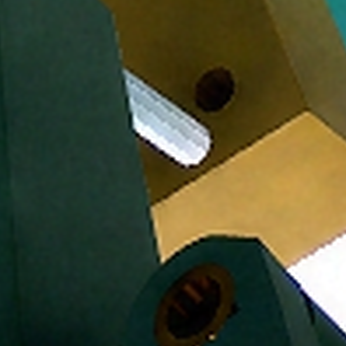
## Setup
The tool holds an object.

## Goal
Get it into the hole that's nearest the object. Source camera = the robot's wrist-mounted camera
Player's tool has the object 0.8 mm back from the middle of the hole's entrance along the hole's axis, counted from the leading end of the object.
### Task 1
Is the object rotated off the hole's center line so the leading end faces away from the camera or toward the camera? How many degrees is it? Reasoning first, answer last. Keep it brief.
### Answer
Leading end at (196, 147)
10 mm back along its center line: (155, 118)
If it were straight, that would be at (154, 117)
The difference has a component of 1.3 px toward the camera
At about 5.92 px/mm, that's 1.3 / 5.92 = 0.2 mm
Its back end leans asin(0.2 / 10) = 1° that way, so its leading end points away from the camera
So: Away, 1°
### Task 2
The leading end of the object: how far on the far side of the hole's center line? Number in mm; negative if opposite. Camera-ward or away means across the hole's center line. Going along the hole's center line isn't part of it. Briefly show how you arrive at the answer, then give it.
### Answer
Leading end at (196, 147), hole at (213, 90)
Gap along the axis ≈ 0.8 mm
Pushed straight in, it lands at (199, 150)
Its miss has a component of 22.7 px toward the camera
Scale that way ≈ 5.84 px/mm
Offset = 22.7 / 5.84 = 3.9 mm
So: -3.9
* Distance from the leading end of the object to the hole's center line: 8.4 mm
